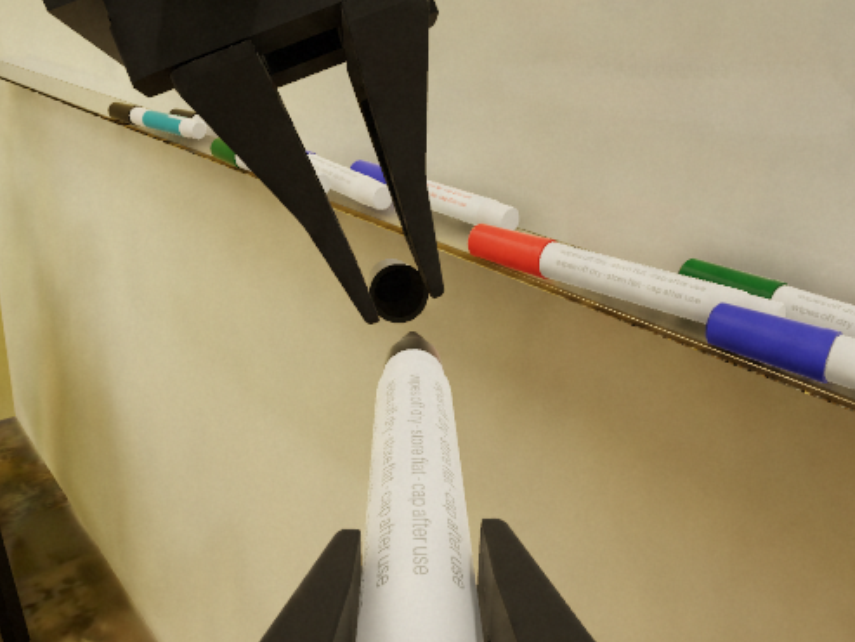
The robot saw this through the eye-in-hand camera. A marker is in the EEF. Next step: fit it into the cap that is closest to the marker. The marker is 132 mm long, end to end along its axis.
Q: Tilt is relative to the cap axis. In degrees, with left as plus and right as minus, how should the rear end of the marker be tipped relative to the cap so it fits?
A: -4.5°

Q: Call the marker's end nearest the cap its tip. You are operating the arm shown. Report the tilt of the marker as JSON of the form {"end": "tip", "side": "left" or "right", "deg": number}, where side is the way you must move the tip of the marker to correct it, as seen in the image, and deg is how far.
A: {"end": "tip", "side": "left", "deg": 4.5}

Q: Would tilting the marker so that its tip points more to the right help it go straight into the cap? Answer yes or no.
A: no

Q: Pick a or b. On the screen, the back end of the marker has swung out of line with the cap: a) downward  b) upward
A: a

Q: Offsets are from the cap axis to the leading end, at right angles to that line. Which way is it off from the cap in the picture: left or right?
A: Right

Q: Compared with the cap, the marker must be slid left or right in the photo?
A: Left

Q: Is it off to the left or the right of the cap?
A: right

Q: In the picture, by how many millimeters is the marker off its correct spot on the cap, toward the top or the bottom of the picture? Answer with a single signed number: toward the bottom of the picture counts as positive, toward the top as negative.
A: +6.9 mm

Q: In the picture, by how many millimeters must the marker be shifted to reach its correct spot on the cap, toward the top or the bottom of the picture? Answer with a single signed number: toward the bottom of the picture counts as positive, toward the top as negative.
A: -6.9 mm
